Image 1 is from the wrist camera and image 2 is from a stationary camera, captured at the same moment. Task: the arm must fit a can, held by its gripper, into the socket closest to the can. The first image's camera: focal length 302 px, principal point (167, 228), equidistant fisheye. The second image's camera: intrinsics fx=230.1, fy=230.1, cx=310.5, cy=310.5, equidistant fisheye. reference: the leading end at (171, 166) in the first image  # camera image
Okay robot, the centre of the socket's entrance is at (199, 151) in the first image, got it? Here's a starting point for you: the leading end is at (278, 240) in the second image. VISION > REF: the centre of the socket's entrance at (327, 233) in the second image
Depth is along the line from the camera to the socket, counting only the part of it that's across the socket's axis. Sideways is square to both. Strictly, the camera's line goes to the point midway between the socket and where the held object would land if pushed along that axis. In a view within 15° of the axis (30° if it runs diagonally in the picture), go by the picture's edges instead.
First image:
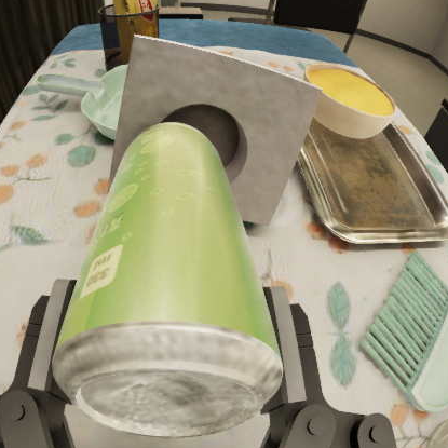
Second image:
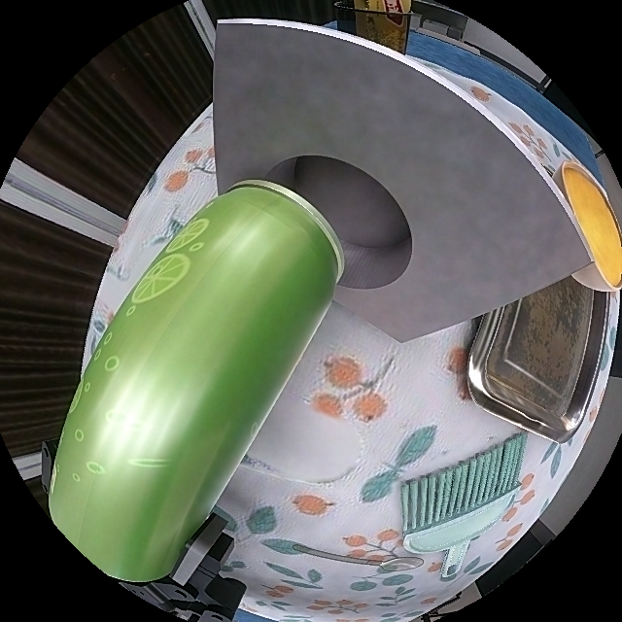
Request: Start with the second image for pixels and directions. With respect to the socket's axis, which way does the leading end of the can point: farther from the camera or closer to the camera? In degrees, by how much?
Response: closer, 1°
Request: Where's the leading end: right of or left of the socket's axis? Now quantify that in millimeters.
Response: left, 12.9 mm
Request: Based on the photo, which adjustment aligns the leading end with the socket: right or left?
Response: right
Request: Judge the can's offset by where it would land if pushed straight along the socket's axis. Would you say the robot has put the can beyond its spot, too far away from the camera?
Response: Yes
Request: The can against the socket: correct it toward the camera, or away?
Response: toward the camera
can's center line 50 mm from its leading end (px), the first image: (169, 208)
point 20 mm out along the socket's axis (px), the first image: (202, 163)
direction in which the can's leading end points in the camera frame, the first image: [0.03, -0.57, 0.82]
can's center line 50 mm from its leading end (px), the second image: (197, 350)
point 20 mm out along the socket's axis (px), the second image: (299, 274)
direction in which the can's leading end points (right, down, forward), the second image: [0.48, -0.80, 0.36]
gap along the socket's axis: 6.1 mm
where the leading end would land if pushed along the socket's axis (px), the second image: (286, 230)
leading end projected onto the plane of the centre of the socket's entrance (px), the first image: (171, 162)
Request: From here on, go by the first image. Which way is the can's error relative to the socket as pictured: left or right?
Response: Left
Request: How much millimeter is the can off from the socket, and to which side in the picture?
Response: 18.0 mm to the left
